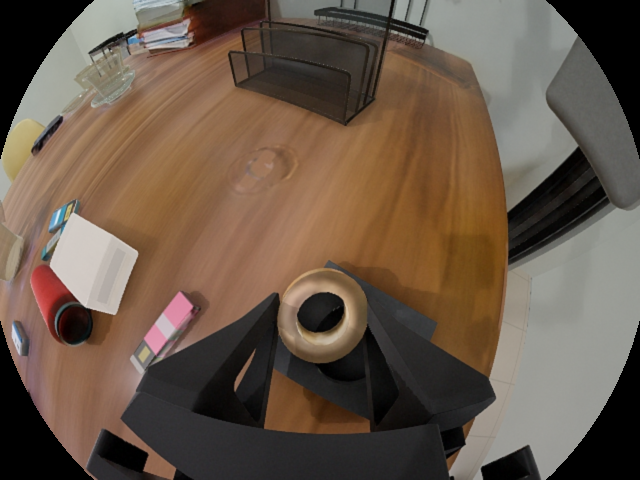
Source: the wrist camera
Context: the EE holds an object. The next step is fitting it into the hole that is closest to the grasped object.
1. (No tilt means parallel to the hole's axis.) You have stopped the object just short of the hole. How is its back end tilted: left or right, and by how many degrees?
Left, 3°
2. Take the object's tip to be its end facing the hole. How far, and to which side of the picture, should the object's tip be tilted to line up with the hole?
3° to the left
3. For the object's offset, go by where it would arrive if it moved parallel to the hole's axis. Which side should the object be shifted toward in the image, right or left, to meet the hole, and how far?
Right, 20.2 mm
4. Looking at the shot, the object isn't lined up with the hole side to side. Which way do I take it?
Right
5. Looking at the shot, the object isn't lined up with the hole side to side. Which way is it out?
Left
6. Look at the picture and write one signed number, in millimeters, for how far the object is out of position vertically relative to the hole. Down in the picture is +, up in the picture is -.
-18.9 mm
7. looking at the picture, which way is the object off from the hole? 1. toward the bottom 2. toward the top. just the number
2
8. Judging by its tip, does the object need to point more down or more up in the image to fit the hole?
down
